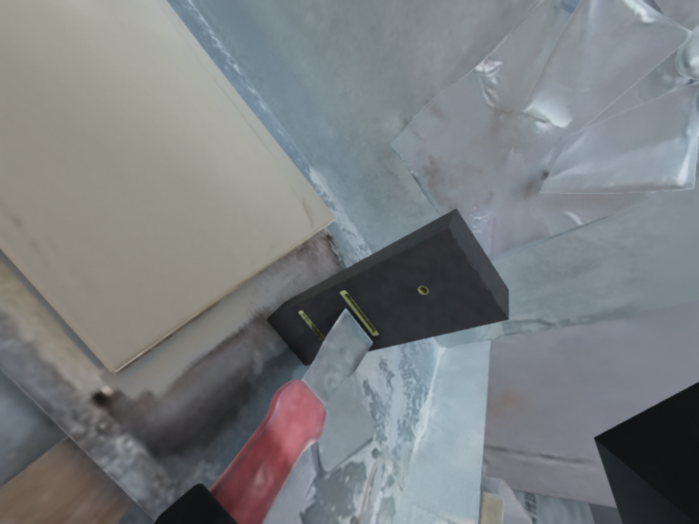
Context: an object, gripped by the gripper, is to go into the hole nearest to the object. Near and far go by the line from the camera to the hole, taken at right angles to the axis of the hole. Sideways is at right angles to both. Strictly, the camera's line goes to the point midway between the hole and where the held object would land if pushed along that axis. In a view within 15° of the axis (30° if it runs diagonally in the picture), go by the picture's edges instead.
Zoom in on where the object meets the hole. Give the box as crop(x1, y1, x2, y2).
crop(190, 270, 440, 520)
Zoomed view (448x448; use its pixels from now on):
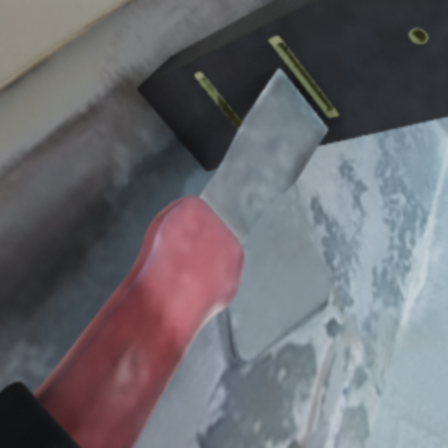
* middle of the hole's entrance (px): (304, 77)
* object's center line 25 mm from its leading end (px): (270, 148)
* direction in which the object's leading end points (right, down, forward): [0.46, -0.47, 0.75]
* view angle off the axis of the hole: 48.2°
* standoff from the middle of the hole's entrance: 5.5 mm
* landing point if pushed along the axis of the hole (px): (310, 88)
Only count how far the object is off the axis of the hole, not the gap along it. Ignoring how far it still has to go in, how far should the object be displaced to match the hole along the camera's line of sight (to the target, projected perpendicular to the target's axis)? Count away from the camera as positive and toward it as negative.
-3.0 mm
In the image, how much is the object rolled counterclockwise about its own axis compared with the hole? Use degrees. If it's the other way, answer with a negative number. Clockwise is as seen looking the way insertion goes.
2.6
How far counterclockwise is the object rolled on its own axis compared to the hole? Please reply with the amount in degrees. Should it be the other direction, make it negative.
2.6
